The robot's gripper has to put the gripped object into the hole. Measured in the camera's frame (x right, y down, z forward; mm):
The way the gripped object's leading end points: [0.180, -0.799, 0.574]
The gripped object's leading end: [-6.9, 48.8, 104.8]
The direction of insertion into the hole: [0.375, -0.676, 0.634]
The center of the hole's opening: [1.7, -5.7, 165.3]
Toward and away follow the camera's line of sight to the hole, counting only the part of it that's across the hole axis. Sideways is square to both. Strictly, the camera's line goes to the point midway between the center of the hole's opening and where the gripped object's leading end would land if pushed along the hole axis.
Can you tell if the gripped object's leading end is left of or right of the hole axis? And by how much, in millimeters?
right, 20 mm
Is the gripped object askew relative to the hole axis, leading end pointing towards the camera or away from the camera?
towards
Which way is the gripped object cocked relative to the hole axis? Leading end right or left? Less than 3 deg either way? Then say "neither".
left
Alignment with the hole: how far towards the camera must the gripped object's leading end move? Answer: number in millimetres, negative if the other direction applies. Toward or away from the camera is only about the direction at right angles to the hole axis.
-13
